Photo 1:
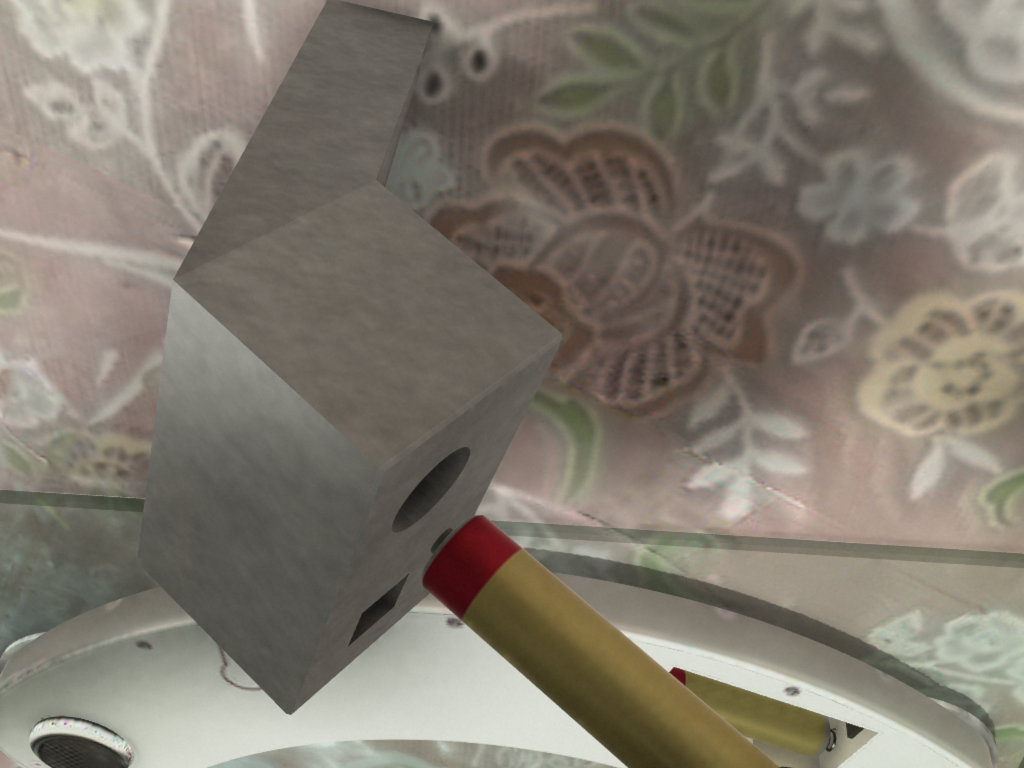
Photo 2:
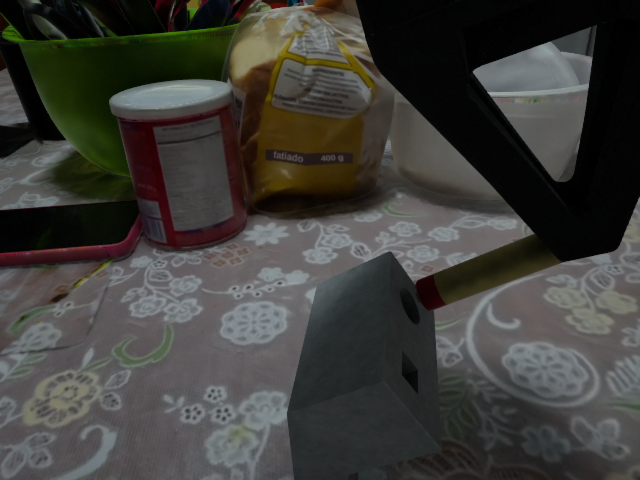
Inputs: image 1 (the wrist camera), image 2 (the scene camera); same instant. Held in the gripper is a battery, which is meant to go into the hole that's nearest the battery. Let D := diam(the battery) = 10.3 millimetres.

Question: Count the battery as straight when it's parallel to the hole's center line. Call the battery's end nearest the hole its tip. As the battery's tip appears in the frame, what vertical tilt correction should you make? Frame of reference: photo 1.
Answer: Tip tilted up

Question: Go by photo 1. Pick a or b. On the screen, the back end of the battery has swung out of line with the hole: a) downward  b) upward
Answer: b

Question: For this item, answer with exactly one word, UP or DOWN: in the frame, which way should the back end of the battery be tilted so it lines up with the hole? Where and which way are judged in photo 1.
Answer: DOWN

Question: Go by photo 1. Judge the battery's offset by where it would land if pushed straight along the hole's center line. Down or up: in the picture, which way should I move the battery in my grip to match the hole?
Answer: up

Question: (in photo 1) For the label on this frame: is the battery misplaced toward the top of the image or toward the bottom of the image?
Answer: Bottom
